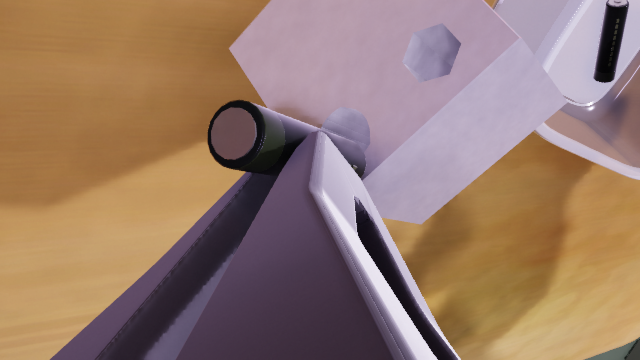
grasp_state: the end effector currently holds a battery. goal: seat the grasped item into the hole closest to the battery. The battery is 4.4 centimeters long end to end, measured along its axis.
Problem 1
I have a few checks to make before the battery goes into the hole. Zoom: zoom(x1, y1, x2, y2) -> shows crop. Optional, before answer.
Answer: zoom(230, 70, 470, 310)
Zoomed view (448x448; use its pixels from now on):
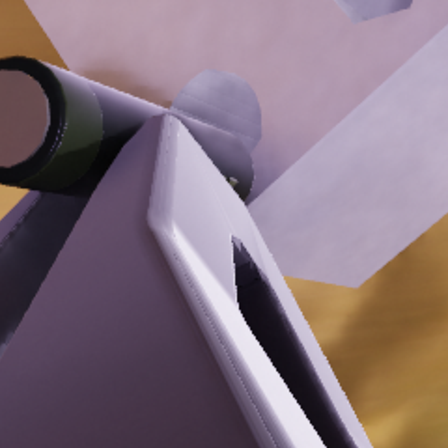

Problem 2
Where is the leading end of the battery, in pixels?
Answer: (217, 176)

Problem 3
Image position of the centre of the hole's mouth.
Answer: (213, 123)

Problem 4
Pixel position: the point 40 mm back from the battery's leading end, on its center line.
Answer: (31, 125)

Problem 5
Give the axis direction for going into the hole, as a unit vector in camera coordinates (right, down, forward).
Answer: [0.53, 0.13, 0.84]

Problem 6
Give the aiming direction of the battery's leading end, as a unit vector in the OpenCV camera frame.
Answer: [0.42, 0.08, 0.90]

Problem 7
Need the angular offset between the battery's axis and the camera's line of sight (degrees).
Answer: 23°

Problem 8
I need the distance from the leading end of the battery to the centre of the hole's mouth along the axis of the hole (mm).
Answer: 2 mm

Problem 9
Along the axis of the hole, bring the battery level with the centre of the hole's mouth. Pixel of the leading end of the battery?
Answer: (224, 178)

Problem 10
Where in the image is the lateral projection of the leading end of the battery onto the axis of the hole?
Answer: (206, 121)

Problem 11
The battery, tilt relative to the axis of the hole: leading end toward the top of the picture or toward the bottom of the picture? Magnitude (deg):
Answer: 0°

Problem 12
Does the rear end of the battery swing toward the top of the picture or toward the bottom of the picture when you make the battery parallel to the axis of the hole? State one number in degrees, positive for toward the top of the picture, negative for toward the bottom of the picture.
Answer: 0

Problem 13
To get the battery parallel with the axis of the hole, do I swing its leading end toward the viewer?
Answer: yes

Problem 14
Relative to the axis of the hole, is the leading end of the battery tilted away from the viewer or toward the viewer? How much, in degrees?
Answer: away, 8°

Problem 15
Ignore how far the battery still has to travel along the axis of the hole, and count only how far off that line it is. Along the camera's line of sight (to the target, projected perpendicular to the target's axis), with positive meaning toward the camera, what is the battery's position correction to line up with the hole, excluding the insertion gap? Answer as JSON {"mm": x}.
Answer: {"mm": -4}

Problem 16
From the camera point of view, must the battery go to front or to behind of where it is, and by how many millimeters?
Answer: To behind, 4 mm

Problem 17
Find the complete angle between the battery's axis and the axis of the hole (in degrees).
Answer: 8°
